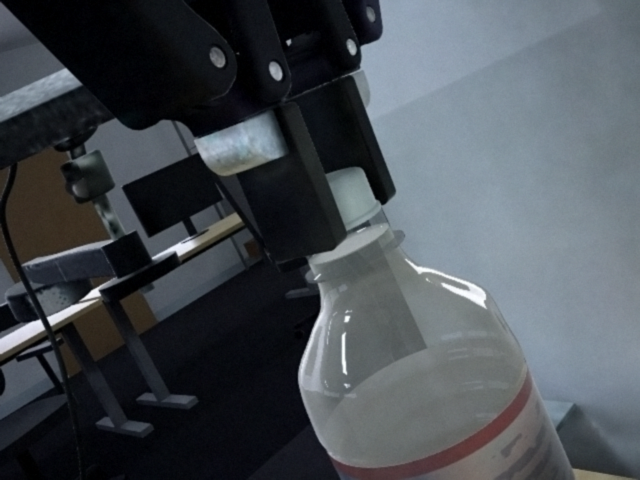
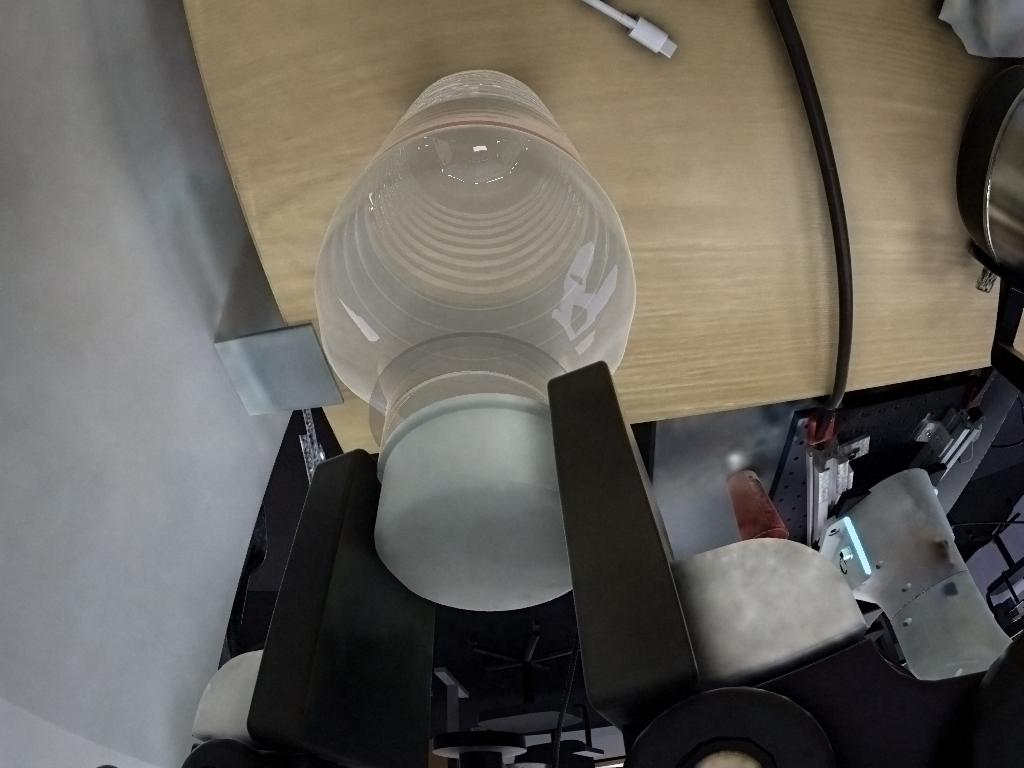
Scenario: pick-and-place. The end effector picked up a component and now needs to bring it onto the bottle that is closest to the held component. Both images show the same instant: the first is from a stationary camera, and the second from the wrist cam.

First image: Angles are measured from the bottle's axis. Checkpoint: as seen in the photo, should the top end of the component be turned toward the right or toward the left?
left

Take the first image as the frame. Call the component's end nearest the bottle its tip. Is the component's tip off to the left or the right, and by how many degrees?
The left, 4°

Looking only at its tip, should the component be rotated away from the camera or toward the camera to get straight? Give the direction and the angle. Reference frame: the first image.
Toward the camera, 3°

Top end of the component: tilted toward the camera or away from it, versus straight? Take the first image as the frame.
Toward

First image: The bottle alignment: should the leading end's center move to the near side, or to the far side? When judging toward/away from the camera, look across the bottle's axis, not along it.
Far side
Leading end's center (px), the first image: (333,224)
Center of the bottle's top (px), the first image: (348,243)
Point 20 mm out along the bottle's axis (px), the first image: (318,179)
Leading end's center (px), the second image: (489,481)
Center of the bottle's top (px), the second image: (474,442)
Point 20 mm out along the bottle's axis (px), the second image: (476,569)
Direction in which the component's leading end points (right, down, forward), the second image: [-0.03, -0.58, 0.81]
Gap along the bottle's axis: 6.9 mm
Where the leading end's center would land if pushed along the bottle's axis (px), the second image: (488,442)
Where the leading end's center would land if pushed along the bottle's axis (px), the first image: (343,246)
